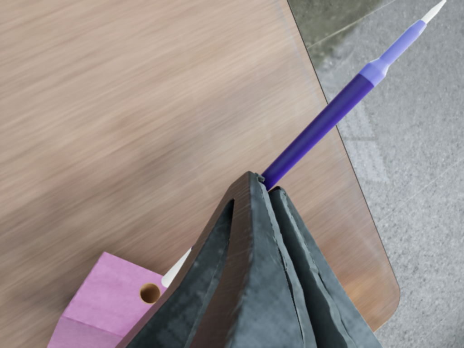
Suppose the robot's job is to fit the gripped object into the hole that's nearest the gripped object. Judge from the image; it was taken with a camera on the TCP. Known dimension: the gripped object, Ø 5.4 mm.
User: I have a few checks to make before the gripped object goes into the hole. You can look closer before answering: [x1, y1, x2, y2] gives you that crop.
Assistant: [110, 248, 210, 348]
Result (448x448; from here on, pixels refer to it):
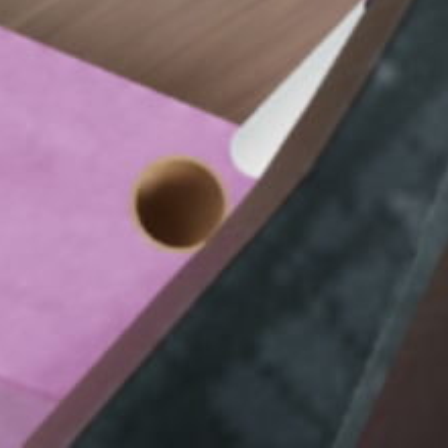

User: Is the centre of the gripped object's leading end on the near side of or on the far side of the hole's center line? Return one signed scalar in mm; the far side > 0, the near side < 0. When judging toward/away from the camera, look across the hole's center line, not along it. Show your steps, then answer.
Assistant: Leading end at (255, 150), hole at (180, 202)
Gap along the axis ≈ 8.8 mm
Pushed straight in, it lands at (221, 195)
Its miss has a component of 30.4 px to the far side
Scale that way ≈ 9.4 px/mm
Offset = 30.4 / 9.4 = 3.2 mm
So: +3.2

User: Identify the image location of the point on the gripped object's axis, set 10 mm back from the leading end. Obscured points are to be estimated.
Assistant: (303, 101)

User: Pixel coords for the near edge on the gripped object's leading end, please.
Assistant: (240, 170)

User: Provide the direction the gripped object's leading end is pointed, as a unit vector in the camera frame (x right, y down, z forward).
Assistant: [-0.59, 0.67, 0.45]

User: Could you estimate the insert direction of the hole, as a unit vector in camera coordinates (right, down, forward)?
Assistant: [-0.52, 0.73, 0.44]
